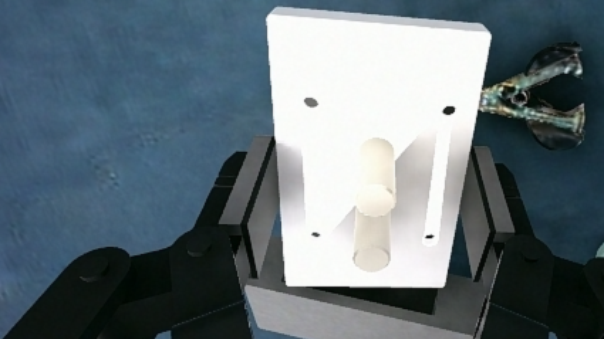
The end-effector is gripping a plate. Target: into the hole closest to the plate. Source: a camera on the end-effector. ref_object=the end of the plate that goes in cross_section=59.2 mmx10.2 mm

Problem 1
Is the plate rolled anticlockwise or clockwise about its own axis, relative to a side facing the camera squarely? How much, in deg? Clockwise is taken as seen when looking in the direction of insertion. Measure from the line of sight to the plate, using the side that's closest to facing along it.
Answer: 1° anticlockwise

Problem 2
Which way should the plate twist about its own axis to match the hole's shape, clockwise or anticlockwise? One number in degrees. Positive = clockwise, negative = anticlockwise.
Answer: 13

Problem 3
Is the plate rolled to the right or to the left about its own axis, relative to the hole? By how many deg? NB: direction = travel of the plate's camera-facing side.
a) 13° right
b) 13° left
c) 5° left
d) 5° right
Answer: a

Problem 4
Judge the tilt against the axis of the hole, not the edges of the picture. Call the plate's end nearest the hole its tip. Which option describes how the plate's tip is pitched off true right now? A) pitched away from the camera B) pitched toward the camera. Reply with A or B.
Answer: B

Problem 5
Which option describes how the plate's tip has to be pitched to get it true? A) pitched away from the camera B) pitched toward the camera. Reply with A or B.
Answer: A

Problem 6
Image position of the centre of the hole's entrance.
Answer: [360, 284]

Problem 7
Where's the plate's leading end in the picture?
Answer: [367, 276]

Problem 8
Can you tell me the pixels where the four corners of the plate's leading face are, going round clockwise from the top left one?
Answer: [290, 265], [441, 267], [444, 288], [285, 286]

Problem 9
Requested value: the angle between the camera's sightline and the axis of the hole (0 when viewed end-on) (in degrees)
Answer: 29

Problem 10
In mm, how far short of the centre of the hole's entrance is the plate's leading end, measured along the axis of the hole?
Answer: 5.6 mm

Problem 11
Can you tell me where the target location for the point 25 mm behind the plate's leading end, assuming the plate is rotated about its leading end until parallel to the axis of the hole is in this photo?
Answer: [368, 239]

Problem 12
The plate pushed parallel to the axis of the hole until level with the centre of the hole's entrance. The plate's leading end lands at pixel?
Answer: [367, 284]
